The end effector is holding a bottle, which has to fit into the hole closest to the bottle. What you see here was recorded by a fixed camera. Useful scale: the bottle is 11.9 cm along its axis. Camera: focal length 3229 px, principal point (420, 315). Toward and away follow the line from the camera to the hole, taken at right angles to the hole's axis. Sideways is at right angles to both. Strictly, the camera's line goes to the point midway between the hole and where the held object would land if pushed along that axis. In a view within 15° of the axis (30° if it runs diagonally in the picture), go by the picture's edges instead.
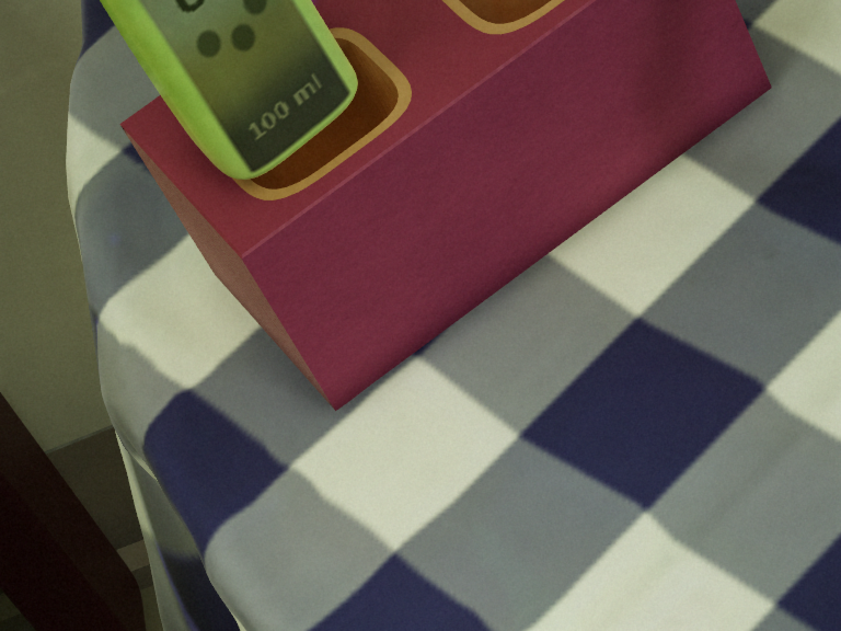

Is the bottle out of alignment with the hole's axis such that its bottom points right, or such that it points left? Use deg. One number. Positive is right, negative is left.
3
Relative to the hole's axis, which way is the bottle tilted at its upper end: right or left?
left
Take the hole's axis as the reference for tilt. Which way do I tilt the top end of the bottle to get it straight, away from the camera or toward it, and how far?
Away from the camera, 2 degrees
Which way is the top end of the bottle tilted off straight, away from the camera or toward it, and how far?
Toward the camera, 2 degrees
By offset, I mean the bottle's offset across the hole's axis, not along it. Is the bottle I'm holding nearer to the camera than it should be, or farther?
It's farther than it should be.
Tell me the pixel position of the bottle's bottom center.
(272, 105)
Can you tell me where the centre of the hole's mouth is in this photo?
(304, 112)
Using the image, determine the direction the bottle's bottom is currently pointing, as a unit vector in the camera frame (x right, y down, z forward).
[0.39, 0.58, 0.71]
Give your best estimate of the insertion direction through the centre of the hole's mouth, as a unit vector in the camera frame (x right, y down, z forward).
[0.36, 0.63, 0.69]
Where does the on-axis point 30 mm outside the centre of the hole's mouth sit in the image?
(254, 24)
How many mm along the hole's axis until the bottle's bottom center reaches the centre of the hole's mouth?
3 mm
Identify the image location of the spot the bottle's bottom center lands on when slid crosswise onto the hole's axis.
(299, 103)
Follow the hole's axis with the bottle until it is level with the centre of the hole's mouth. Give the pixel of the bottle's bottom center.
(277, 113)
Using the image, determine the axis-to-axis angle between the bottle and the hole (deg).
4°
